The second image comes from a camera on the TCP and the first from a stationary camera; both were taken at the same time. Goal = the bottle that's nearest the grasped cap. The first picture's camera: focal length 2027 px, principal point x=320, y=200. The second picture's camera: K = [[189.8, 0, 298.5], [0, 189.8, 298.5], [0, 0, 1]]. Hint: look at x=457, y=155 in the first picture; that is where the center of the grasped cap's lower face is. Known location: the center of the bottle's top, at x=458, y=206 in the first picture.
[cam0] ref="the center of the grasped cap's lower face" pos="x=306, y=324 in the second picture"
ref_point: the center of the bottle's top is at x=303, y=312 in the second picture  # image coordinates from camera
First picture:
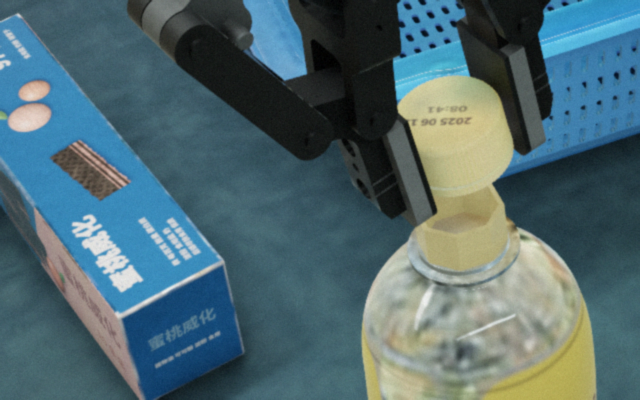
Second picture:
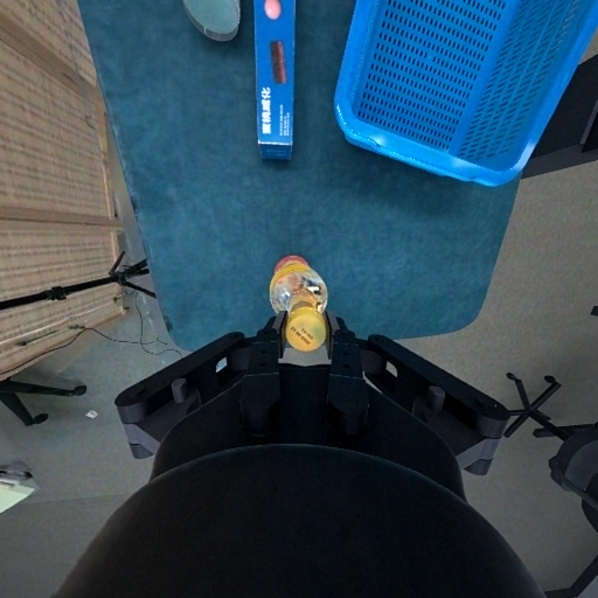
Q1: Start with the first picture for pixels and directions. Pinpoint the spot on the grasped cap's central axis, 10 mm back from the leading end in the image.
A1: x=450, y=130

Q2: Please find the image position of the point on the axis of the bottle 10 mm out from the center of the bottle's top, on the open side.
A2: x=454, y=179

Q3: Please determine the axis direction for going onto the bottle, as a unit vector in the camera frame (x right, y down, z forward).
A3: [0.15, 0.73, 0.66]

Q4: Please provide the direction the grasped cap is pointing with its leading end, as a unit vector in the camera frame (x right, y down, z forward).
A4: [0.25, 0.67, 0.70]

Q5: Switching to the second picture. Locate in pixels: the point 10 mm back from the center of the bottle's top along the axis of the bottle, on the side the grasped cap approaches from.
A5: x=304, y=316

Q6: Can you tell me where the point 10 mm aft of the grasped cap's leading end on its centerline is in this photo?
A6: x=305, y=330

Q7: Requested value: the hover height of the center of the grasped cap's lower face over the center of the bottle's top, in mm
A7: 20.3

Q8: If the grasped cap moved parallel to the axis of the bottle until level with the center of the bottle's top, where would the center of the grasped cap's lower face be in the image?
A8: x=303, y=314

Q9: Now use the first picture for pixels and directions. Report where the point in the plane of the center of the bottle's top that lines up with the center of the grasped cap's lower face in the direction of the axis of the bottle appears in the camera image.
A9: x=465, y=210

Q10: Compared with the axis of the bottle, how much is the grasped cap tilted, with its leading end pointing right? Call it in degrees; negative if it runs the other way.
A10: 6

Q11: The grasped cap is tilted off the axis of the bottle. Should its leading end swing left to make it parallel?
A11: yes

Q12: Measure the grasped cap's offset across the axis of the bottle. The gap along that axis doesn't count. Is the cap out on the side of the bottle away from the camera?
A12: No

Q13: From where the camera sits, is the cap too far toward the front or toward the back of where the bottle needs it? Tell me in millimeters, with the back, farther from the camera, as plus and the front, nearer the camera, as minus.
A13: -2.2 mm

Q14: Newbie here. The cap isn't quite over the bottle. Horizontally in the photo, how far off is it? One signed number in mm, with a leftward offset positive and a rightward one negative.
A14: -1.8 mm

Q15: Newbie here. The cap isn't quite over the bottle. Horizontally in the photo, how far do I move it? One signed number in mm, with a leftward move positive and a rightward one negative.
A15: +1.8 mm

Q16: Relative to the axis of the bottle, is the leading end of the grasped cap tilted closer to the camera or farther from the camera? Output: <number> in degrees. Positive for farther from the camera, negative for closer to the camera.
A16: 3
